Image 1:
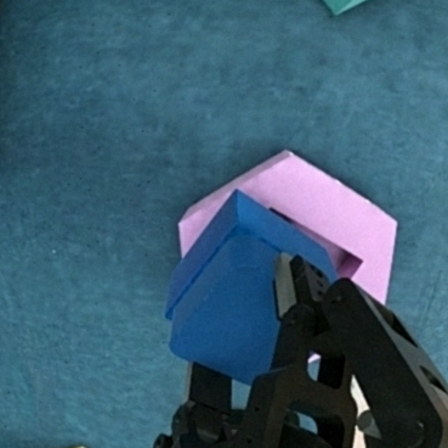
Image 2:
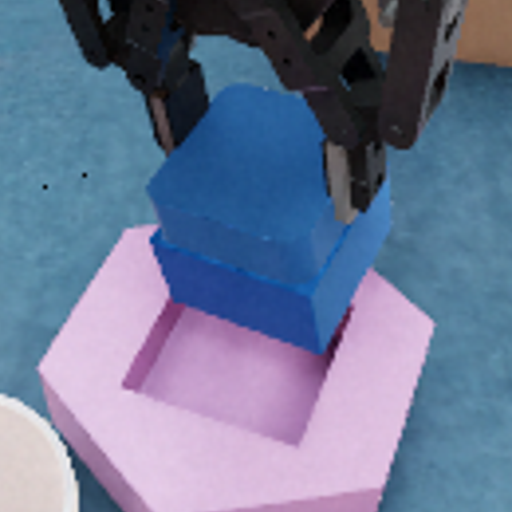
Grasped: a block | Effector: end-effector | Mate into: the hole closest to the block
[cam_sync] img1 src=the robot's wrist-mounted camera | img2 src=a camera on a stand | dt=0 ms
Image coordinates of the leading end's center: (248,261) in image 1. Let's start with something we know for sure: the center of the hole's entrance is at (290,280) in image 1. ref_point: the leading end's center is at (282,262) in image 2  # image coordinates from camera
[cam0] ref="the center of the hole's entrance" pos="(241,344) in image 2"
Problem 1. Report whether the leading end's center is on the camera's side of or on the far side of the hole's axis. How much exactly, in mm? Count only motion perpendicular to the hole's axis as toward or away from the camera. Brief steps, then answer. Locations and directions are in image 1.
Image 1: leading end at (248,261), hole at (290,280)
Image 2: leading end at (282,262), hole at (241,344)
Let g be the gap along the axis, d the offset away from image 1's camera, and s the offset to the right in image 1
s ≈ -23.4 mm
In image 1 it looks -15.9 mm out along the axis: 0.45 g + 0.89 d + 0.1 s = -15.9
In image 2 it looks 32.8 mm out along the axis: 0.6 g - 0.23 d - 0.77 s = 32.8
Solving: g = 15.7 mm, d = -23.2 mm
Answer: 23.2 mm to the camera's side
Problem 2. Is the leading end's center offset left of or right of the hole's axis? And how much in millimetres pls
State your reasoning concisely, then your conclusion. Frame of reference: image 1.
Leading end at (248,261), hole at (290,280)
Gap along the axis ≈ 15.8 mm
Pushed straight in, it lands at (249,251)
Its miss has a component of 37.2 px left
Scale that way ≈ 1.59 px/mm
Offset = 37.2 / 1.59 = 23.4 mm
Answer: 23.4 mm left
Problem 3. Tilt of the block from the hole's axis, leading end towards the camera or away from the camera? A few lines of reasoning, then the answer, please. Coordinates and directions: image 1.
Leading end at (248,261)
50 mm back along its center line: (254,321)
If it were straight, that would be at (248,304)
The difference has a component of 19.6 px away from the camera
At about 1.88 px/mm, that's 19.6 / 1.88 = 10.4 mm
Its tail end leans asin(10.4 / 50) = 12° that way, so its leading end points towards the camera
Answer: towards
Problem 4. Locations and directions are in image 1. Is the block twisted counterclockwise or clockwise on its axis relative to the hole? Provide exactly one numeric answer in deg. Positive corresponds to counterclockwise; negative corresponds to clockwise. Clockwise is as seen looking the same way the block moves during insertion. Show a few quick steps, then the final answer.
Across its leading end, its midline runs from (201,233) to (291,286)
Matched to the hole, that would run from (197,239) to (295,281)
So it's rolled about 8° clockwise
Answer: -8
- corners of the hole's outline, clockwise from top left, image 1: (269,206), (364,260), (305,340), (216,299)
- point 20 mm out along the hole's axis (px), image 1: (293,294)
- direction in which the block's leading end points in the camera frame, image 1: [-0.07, -0.63, 0.77]
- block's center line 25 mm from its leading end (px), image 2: (274,221)
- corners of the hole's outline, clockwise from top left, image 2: (193,255), (354,305), (298,448), (118,386)
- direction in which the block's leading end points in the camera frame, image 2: [0.03, 0.55, 0.84]
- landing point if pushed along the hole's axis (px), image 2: (280,288)
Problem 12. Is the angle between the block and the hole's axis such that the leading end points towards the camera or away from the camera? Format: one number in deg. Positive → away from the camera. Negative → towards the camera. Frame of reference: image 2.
6
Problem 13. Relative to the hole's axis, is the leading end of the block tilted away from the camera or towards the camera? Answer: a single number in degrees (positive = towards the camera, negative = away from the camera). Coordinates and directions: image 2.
-6
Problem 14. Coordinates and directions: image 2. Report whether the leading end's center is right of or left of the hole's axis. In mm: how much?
14.2 mm right
